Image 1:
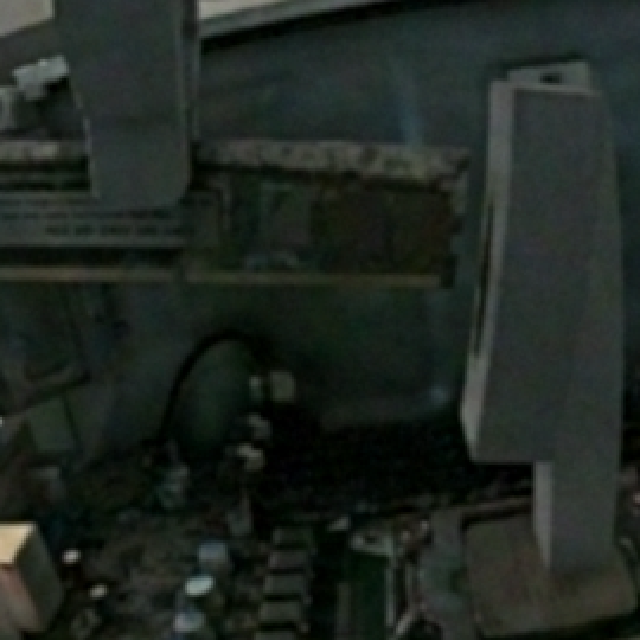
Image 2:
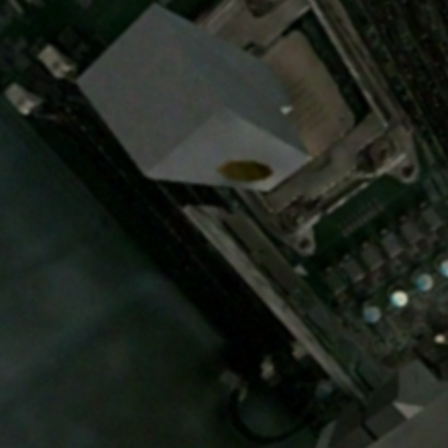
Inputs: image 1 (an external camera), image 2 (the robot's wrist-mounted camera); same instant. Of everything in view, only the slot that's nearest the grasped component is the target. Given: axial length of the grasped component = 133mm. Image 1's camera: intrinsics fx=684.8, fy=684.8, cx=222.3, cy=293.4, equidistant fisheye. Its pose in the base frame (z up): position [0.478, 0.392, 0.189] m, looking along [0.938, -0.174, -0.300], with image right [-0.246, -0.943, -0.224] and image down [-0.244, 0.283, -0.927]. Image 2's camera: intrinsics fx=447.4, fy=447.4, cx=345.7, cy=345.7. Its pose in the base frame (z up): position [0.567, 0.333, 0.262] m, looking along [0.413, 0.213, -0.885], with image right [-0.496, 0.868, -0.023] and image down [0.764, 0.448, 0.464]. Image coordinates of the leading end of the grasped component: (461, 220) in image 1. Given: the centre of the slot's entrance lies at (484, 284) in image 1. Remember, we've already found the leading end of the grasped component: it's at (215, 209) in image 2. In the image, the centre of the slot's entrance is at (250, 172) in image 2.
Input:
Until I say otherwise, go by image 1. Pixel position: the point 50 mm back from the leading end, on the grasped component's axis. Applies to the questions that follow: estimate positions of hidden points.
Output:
(231, 214)
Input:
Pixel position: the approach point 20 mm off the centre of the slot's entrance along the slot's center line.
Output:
(390, 281)
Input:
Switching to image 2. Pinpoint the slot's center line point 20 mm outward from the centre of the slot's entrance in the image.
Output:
(294, 237)
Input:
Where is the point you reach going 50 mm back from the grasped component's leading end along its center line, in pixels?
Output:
(348, 360)
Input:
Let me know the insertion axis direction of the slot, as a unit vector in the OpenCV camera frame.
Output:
[-0.56, -0.81, -0.19]
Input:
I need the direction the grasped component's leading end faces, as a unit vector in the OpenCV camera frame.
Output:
[-0.66, -0.75, -0.12]
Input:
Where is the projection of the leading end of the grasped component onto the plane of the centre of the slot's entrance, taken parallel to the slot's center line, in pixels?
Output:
(204, 193)
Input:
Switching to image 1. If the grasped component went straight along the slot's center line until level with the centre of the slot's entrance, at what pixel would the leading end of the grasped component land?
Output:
(480, 221)
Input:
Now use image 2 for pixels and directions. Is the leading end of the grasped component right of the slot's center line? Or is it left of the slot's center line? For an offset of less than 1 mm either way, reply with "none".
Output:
left
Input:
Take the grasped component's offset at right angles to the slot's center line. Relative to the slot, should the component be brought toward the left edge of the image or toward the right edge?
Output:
It should be brought toward the right edge.
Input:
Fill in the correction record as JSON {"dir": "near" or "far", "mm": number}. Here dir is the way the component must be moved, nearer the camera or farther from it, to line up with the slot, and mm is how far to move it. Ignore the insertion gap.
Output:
{"dir": "far", "mm": 7.8}
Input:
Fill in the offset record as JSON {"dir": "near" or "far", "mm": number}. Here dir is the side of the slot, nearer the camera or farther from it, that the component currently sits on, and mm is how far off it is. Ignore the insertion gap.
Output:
{"dir": "near", "mm": 7.8}
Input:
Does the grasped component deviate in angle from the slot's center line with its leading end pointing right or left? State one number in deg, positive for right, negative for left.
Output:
-6
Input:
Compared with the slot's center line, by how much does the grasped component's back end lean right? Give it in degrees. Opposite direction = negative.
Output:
6
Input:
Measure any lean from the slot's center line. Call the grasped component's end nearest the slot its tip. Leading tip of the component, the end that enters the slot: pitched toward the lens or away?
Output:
Away
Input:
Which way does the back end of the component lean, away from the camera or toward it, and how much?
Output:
Toward the camera, 4 degrees.
